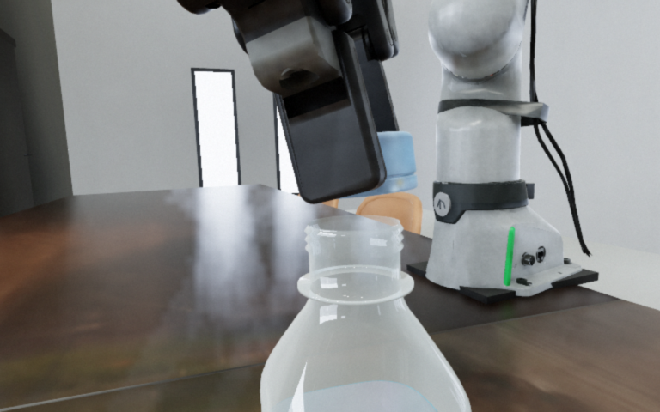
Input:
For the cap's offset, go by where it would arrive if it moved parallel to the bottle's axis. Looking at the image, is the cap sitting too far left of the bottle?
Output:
No
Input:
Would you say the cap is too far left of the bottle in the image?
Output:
No
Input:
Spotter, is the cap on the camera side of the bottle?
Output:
No
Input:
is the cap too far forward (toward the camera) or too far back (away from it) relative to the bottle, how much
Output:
too far back, 7.4 mm
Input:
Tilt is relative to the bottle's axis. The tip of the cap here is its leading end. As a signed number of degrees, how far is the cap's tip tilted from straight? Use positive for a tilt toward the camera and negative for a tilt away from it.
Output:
+2°
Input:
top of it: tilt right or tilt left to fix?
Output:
right
